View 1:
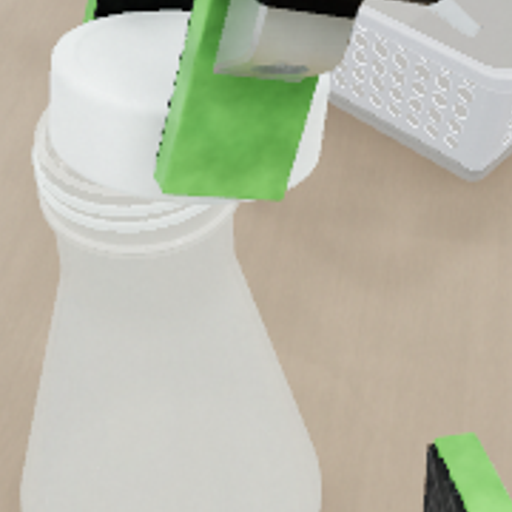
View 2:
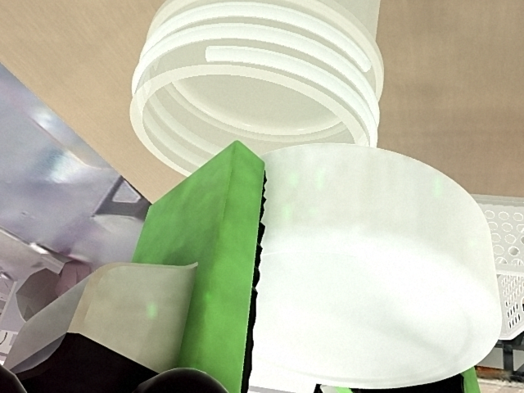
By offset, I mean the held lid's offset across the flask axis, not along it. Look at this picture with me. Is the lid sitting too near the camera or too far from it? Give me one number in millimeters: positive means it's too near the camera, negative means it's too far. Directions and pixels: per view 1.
+20.8 mm

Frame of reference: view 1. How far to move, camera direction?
20.8 mm away from the camera.

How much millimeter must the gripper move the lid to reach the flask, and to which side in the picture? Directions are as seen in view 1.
10.2 mm to the left

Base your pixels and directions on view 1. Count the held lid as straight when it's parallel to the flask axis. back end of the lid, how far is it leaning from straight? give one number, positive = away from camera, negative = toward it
+13°

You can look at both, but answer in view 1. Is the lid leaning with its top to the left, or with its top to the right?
Top to the right

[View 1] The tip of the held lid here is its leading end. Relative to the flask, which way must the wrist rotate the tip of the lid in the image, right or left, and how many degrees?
Right, 8 degrees

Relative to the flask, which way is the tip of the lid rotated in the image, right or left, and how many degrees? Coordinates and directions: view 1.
Left, 8 degrees
